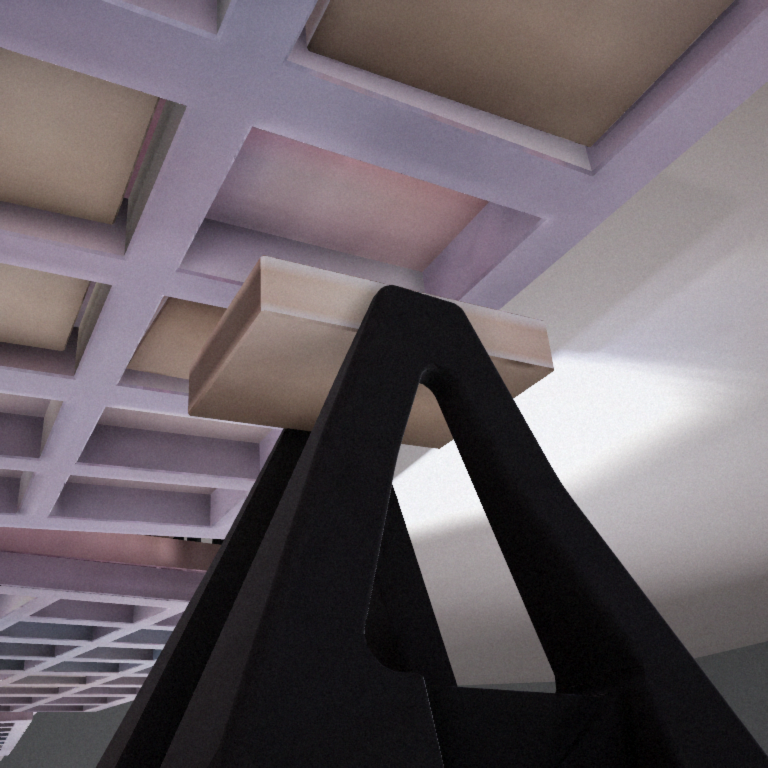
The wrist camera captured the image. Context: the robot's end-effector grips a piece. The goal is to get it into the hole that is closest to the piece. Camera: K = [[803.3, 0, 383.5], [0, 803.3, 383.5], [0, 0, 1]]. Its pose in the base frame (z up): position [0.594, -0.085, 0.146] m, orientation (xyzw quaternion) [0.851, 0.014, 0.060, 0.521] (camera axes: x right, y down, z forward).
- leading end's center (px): (364, 343)
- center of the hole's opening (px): (357, 244)
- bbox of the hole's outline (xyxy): [176, 126, 544, 325]
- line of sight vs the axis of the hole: 53.3 degrees
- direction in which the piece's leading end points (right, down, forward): [-0.07, -0.90, 0.44]
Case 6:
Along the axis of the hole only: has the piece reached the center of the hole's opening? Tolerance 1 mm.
no
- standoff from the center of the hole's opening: 20.1 mm
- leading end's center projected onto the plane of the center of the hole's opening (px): (356, 251)
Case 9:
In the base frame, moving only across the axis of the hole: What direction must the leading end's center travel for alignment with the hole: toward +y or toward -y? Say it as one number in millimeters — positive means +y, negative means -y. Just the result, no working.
2.1
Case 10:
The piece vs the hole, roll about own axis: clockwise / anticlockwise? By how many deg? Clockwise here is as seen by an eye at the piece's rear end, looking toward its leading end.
0.6 degrees anticlockwise
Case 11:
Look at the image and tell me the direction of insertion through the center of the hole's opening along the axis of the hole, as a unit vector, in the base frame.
[0.00, 0.00, -1.00]
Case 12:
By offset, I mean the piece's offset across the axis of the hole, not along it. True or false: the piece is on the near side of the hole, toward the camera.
False
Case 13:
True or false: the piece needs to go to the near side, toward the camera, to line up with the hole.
True
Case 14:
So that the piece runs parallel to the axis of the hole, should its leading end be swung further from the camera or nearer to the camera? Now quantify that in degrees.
0.7 degrees further
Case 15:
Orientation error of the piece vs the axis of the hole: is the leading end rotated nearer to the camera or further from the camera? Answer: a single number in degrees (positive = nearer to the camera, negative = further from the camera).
0.7
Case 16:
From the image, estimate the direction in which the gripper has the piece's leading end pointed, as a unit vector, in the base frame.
[0.01, 0.01, -1.00]
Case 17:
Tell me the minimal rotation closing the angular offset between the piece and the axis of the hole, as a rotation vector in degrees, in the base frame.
[-1, 1, 0]
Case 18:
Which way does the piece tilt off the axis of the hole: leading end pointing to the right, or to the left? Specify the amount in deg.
0.9 degrees right
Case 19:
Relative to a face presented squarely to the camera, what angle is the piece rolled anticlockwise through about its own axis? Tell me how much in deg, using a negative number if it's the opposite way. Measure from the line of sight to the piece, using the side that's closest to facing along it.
-28.8
